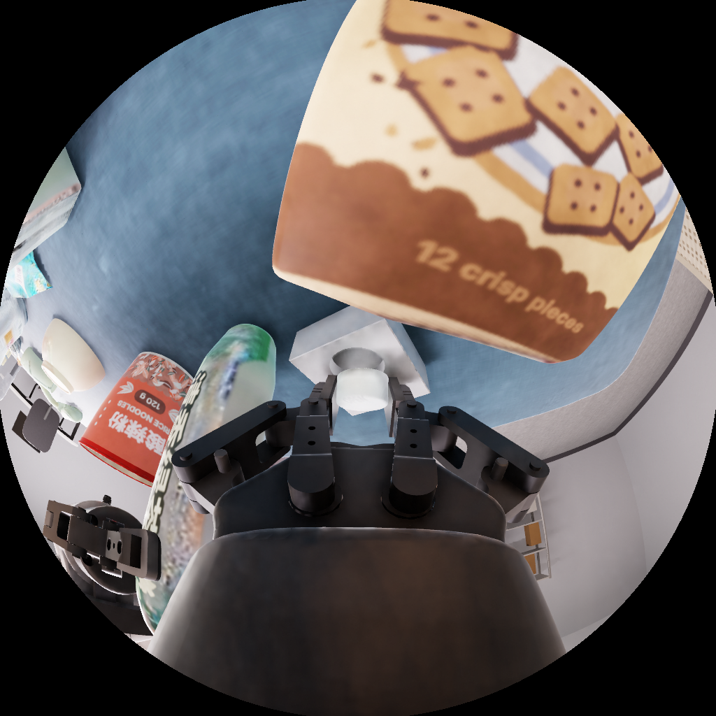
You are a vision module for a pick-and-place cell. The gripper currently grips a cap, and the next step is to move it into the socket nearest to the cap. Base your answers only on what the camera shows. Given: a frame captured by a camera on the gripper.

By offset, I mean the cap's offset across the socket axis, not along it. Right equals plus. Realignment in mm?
-3.5 mm
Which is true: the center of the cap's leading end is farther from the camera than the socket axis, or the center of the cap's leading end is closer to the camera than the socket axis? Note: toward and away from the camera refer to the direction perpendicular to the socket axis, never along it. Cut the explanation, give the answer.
Farther
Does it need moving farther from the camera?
No.
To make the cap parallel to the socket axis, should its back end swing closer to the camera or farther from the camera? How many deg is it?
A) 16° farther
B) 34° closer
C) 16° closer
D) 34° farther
C
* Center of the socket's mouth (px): (357,367)
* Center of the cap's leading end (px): (362,378)
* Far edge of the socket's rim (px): (357,383)
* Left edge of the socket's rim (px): (329,366)
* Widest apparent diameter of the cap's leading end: 51 px
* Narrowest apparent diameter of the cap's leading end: 20 px
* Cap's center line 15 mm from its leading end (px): (362,402)
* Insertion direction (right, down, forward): [0.02, -0.73, 0.68]
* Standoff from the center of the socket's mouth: 6.3 mm
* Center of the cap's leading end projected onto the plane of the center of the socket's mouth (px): (362,370)
